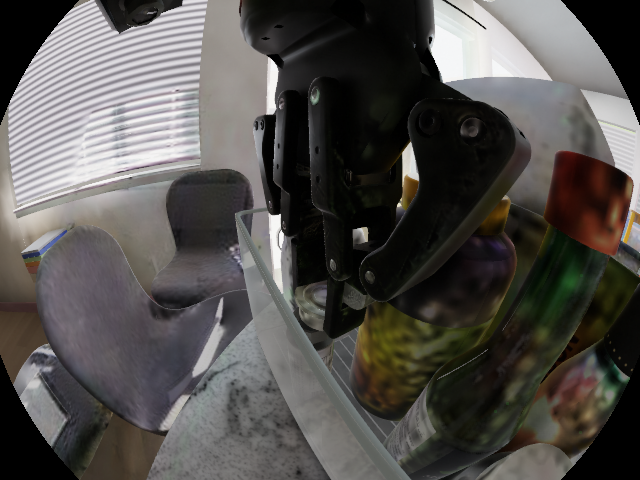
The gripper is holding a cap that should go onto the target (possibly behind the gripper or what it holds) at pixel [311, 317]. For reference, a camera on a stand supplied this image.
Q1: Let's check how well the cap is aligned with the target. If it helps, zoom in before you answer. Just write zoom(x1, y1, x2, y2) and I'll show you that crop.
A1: zoom(270, 260, 390, 380)
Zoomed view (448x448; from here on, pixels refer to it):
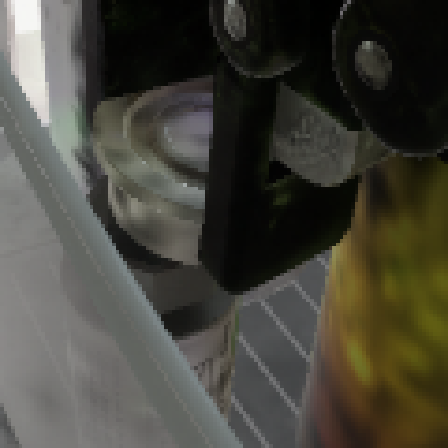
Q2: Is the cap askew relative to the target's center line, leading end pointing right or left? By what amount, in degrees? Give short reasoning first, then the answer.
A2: Leading end at (205, 203)
10 mm back along its center line: (216, 149)
If it were straight, that would be at (207, 151)
The difference has a component of 8.7 px right
At about 7.13 px/mm, that's 8.7 / 7.13 = 1.2 mm
Its back end leans asin(1.2 / 10) = 7° that way, so its leading end points left
Final answer: 7 deg left
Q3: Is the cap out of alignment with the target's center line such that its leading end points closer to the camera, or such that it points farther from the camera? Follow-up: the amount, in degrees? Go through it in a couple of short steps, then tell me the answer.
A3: Leading end at (205, 203)
10 mm back along its center line: (216, 149)
If it were straight, that would be at (207, 151)
The difference has a component of 2.6 px farther from the camera
At about 4.51 px/mm, that's 2.6 / 4.51 = 0.6 mm
Its back end leans asin(0.6 / 10) = 3° that way, so its leading end points closer to the camera
Final answer: 3 deg closer
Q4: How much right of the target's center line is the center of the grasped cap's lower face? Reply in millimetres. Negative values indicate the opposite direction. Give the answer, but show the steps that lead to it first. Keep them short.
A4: Leading end at (205, 203), target at (154, 215)
Gap along the axis ≈ 2.1 mm
Pushed straight on, it lands at (204, 213)
Its miss has a component of 50.0 px right
Scale that way ≈ 6.78 px/mm
Offset = 50.0 / 6.78 = 7.4 mm
Final answer: 7.4
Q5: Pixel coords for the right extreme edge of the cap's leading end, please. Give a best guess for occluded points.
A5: (300, 212)
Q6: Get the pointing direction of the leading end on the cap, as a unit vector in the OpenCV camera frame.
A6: [-0.15, 0.92, 0.37]
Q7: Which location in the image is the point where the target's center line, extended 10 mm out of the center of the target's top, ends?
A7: (154, 164)
